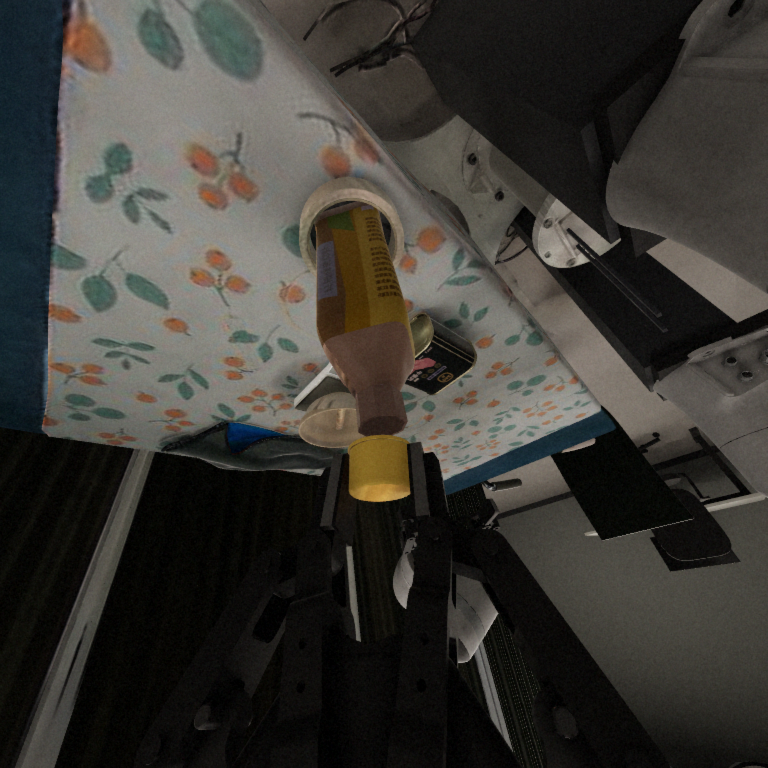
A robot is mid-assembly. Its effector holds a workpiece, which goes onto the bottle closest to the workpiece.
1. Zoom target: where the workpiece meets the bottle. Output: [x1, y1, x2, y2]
[320, 420, 440, 540]
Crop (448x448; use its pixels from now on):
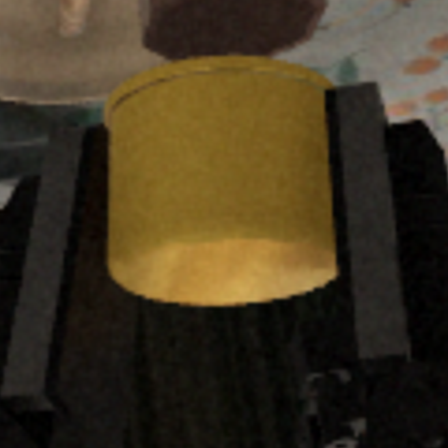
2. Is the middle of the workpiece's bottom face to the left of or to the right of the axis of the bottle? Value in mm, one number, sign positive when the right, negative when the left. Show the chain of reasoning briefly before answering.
Leading end at (222, 108), bottle at (235, 26)
Gap along the axis ≈ 10.4 mm
Pushed straight on, it lands at (213, 41)
Its miss has a component of 23.8 px to the left
Scale that way ≈ 7.03 px/mm
Offset = 23.8 / 7.03 = 3.4 mm
So: -3.4
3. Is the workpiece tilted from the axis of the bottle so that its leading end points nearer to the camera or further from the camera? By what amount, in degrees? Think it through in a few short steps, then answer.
Leading end at (222, 108)
20 mm back along its center line: (228, 256)
If it were straight, that would be at (243, 254)
The difference has a component of 0.5 px nearer to the camera
At about 2.39 px/mm, that's 0.5 / 2.39 = 0.2 mm
Its tail end leans asin(0.2 / 20) = 1° that way, so its leading end points further from the camera
So: Further, 1°
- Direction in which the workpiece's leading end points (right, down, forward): [-0.04, -0.80, 0.60]
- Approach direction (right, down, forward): [-0.14, -0.80, 0.59]
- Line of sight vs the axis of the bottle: 62°
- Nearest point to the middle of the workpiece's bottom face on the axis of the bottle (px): (245, 94)
